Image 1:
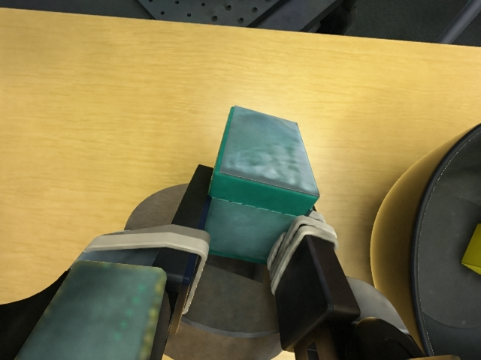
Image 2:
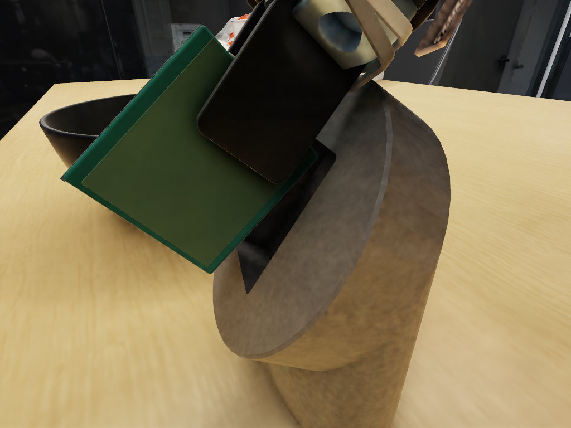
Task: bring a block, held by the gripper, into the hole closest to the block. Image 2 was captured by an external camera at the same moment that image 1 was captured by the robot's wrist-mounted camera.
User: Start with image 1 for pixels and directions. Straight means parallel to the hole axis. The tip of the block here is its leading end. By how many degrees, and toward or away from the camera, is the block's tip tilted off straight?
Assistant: 16 degrees, away from the camera.
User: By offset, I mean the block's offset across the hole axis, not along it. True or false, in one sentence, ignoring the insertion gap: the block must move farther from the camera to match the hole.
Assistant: False, it must not move farther from the camera.
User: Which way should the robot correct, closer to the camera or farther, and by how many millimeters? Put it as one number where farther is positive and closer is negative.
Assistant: -2 mm
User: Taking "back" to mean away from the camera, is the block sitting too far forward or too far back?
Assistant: too far back
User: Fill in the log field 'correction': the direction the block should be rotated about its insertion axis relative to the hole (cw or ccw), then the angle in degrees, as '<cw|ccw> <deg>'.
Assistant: cw 9
